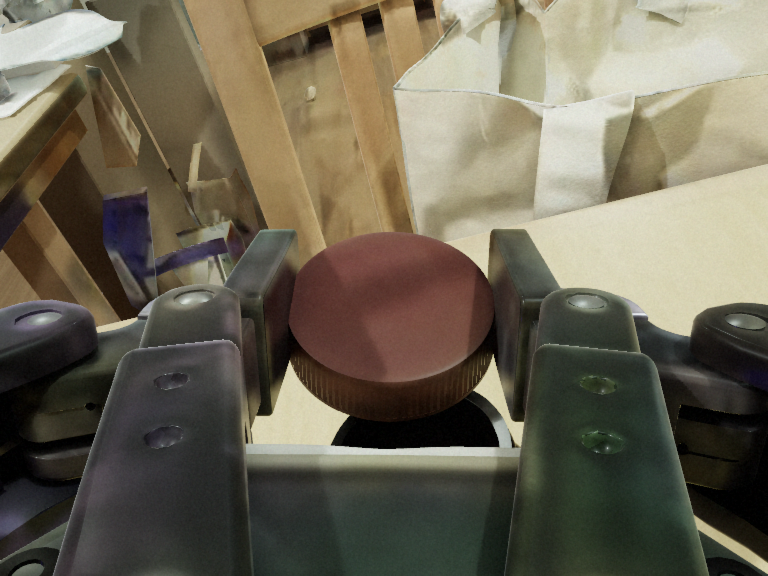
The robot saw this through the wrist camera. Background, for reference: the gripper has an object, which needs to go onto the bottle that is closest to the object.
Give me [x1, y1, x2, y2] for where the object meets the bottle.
[190, 126, 640, 576]
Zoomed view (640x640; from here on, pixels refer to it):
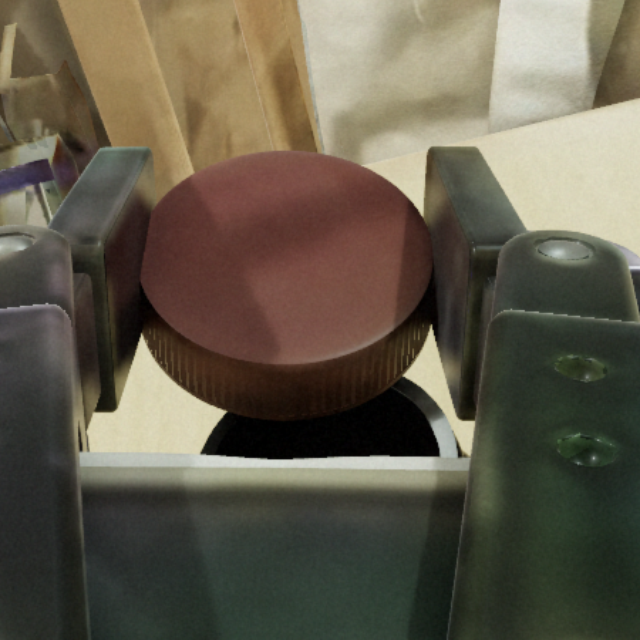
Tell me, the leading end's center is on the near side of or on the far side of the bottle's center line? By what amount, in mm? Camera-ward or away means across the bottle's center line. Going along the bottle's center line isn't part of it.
Far side, 23 mm
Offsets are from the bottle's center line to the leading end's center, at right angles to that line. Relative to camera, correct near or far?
Near
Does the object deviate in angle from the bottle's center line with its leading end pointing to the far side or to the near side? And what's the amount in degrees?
Far side, 8.6 deg
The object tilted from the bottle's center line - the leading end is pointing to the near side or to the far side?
Far side
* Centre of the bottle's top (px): [320, 463]
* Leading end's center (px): [285, 297]
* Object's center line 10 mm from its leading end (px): [284, 248]
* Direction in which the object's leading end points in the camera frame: [0.01, 0.71, 0.71]
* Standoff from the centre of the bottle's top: 9 mm
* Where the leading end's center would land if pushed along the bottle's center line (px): [299, 339]
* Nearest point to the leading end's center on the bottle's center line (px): [305, 420]
